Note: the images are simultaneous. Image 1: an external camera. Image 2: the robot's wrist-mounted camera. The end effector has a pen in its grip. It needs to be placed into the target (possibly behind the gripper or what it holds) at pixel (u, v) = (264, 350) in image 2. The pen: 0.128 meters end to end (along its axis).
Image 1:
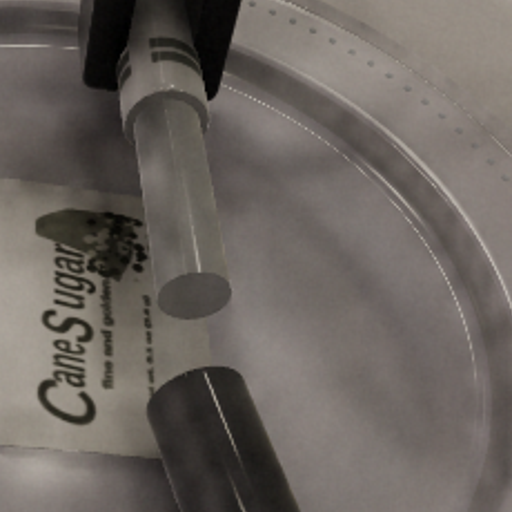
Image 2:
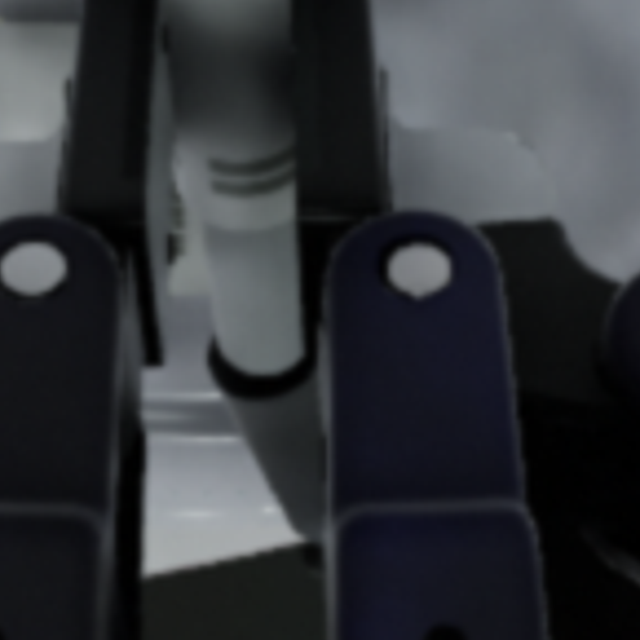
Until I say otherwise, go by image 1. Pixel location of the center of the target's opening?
(195, 399)

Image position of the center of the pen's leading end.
(194, 296)

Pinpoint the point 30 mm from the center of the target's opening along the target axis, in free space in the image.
(135, 247)

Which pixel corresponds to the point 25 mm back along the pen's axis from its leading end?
(174, 172)

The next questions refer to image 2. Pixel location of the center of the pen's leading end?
(264, 333)

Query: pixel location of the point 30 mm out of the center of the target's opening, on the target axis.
(204, 217)

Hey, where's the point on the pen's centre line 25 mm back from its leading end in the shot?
(254, 226)

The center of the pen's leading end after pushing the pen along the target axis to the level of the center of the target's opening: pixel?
(288, 388)

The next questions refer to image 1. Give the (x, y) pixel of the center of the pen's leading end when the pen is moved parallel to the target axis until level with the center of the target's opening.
(225, 369)

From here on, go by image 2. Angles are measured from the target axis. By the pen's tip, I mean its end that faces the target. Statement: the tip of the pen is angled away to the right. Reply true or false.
false

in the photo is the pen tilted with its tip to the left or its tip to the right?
left

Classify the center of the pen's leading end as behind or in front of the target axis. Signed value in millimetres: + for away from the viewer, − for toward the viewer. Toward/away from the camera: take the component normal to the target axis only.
-6.6

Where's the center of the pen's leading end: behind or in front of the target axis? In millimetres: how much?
6.6 mm in front

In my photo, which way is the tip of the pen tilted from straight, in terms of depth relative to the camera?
Away from the camera

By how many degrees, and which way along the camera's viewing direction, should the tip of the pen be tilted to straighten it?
8° toward the camera

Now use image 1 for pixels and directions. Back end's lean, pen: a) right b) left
a

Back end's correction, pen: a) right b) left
b

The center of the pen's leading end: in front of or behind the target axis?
In front

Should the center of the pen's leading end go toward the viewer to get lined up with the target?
No
